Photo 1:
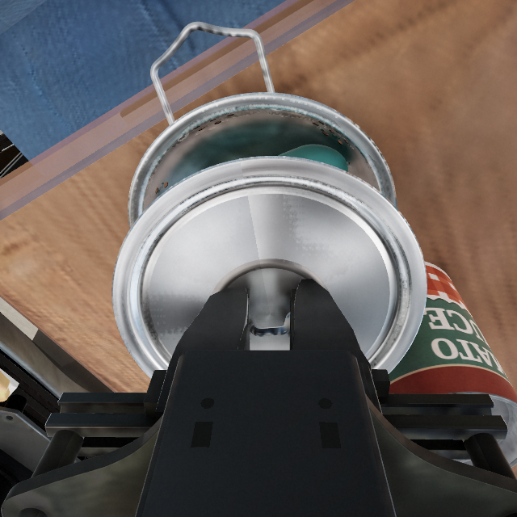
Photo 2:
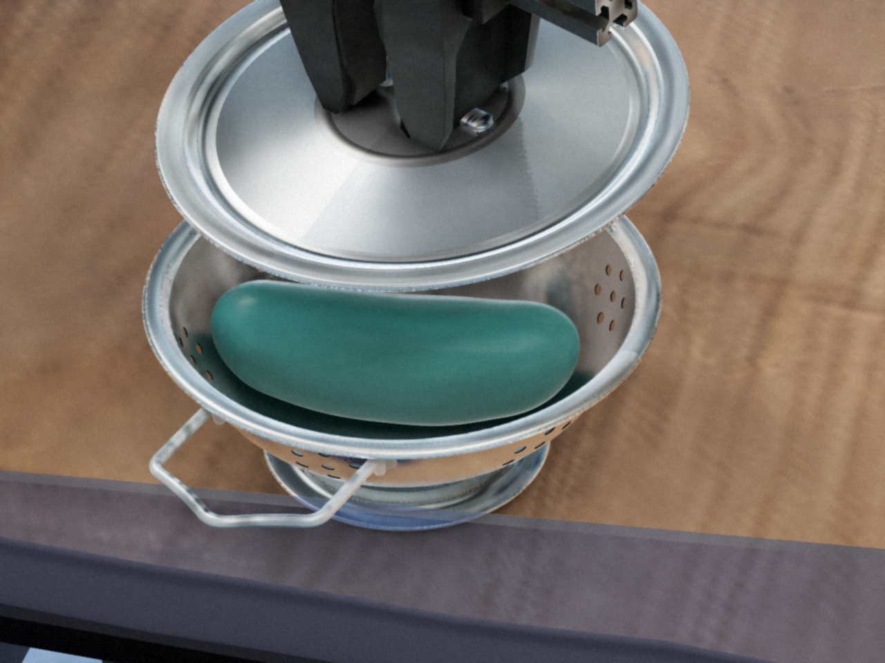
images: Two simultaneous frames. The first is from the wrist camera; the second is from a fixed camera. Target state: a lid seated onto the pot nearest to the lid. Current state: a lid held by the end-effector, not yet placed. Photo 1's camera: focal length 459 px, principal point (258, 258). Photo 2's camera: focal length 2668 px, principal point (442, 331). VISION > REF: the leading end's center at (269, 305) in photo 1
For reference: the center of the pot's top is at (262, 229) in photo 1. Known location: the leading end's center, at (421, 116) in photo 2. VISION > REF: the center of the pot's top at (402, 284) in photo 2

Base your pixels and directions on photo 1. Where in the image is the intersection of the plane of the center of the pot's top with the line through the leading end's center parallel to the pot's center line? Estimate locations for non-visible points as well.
(266, 246)
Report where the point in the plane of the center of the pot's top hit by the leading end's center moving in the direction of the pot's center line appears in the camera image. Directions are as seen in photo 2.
(425, 264)
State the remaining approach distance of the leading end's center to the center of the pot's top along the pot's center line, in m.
0.0345 m
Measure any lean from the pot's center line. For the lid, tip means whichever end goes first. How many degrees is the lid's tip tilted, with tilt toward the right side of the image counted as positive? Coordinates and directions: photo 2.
5°
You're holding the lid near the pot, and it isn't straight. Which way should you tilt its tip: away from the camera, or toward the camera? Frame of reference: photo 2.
toward
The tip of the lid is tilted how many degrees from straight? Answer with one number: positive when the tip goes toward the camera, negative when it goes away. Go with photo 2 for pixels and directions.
-6°
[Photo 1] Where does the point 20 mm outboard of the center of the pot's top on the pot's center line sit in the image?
(264, 260)
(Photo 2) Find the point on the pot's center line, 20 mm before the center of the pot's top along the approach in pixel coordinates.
(399, 200)
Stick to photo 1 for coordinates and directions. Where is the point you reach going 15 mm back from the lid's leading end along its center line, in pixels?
(271, 334)
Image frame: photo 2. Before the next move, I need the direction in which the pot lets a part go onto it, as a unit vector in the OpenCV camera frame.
[0.01, 0.79, 0.61]
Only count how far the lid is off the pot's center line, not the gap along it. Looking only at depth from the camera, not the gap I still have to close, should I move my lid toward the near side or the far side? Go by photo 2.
Toward the near side.
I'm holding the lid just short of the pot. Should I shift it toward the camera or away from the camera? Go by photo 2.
I should shift it toward the camera.
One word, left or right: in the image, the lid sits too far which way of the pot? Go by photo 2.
right
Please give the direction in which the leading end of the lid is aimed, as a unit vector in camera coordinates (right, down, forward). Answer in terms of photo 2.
[0.11, 0.72, 0.68]
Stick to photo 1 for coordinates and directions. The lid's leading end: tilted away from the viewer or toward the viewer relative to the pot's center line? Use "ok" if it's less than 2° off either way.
away
